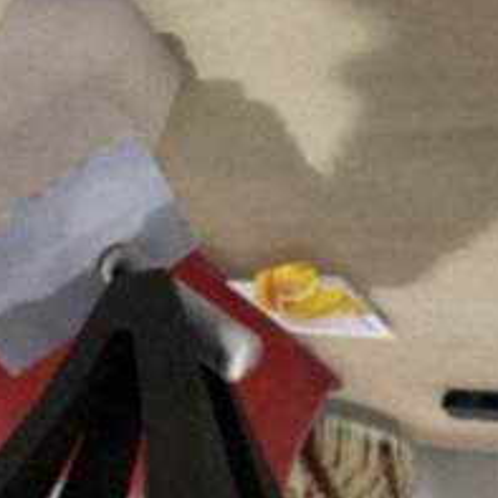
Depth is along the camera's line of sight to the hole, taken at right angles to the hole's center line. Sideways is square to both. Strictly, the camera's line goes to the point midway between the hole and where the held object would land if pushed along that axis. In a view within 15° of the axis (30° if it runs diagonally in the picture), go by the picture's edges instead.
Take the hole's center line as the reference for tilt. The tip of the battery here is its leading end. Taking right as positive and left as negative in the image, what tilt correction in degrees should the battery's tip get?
9.5°
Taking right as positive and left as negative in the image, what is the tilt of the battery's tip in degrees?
-9.5°
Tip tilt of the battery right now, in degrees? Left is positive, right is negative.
+9.5°
